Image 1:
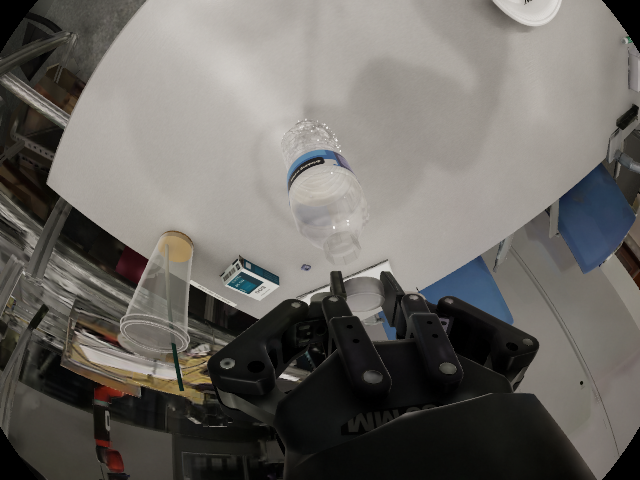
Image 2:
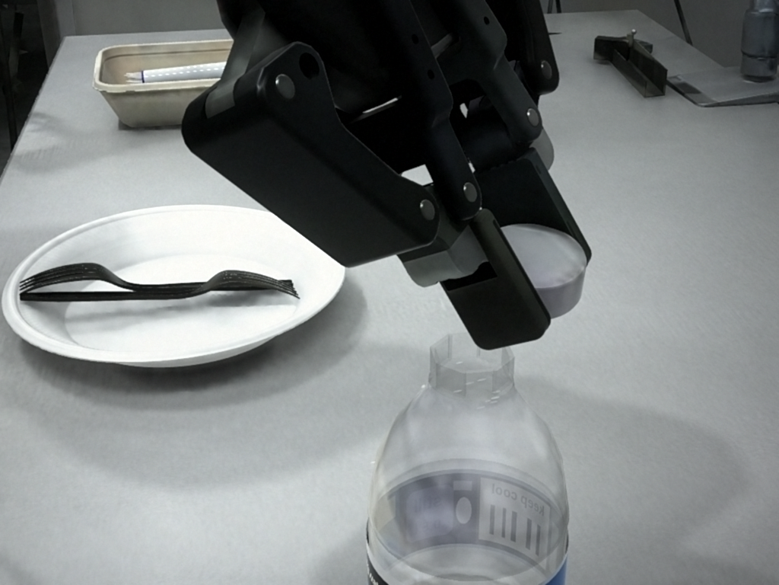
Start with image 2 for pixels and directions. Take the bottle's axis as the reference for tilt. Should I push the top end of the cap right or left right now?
Left

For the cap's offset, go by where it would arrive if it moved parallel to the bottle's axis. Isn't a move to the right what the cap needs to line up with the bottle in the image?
No

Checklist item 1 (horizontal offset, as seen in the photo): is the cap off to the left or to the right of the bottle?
Right

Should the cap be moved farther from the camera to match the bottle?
No

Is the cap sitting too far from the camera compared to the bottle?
Yes

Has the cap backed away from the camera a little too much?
Yes

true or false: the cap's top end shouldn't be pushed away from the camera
false
